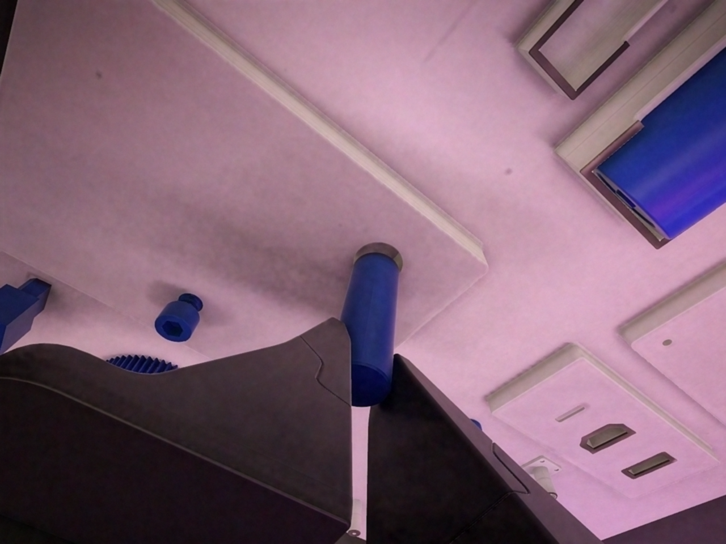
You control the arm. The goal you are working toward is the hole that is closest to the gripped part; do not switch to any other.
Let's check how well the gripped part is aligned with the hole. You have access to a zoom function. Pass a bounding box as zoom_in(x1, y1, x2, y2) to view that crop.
zoom_in(240, 210, 490, 460)
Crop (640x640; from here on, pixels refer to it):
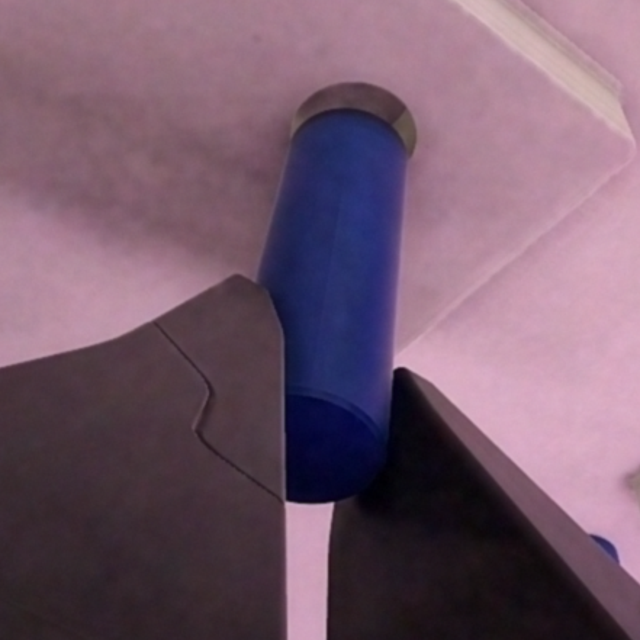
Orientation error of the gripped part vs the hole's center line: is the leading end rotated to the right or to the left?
right
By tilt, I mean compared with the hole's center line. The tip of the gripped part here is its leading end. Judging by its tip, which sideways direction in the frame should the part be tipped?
Left
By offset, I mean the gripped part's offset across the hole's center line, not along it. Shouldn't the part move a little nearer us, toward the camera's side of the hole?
Yes
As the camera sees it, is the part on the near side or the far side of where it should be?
the far side
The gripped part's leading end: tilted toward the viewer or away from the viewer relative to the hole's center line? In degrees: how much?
0 degrees
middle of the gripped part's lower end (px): (348, 157)
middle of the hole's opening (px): (353, 137)
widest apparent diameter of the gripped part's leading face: 121 px
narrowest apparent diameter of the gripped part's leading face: 99 px
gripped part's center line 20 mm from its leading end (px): (333, 251)
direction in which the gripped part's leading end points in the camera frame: [0.12, -0.55, 0.82]
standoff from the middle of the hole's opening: 2 mm
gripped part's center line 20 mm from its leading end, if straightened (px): (345, 251)
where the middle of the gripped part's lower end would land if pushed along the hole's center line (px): (348, 148)
